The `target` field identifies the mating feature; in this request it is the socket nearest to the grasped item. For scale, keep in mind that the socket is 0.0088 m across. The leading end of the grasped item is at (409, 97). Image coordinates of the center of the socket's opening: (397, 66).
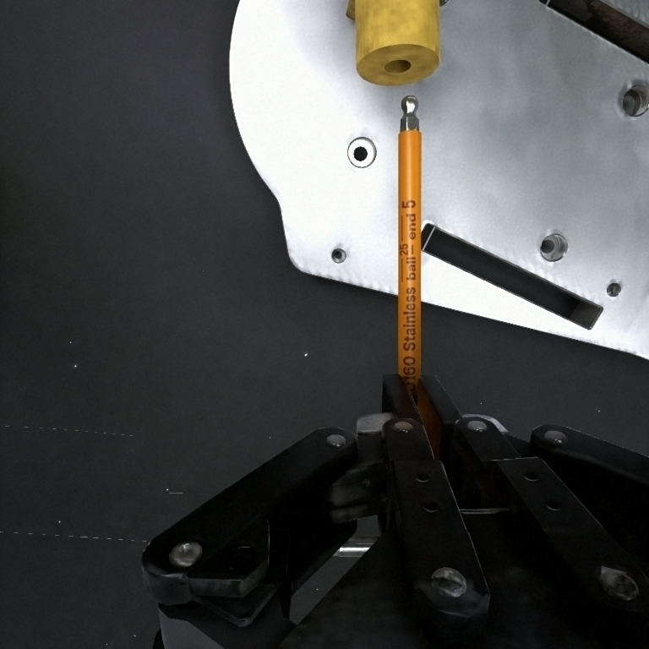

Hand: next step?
Tilt the grasped item's back end 4.2° nearer to the camera, pivoting on its leading end. Move the grasped item 0.38 cm to the left. Then push it straight in.
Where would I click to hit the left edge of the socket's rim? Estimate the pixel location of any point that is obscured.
(384, 68)
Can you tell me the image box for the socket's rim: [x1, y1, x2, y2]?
[384, 59, 411, 73]
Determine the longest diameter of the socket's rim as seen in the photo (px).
27
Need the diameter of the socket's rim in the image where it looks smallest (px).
13
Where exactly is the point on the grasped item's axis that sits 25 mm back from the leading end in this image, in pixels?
(409, 173)
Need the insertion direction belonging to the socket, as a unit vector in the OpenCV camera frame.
[-0.02, -1.00, -0.01]
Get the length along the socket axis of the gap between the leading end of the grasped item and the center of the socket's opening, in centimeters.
1.06
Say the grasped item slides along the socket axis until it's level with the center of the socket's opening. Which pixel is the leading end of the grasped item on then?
(409, 65)
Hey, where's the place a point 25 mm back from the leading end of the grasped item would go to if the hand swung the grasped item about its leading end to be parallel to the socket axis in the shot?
(411, 172)
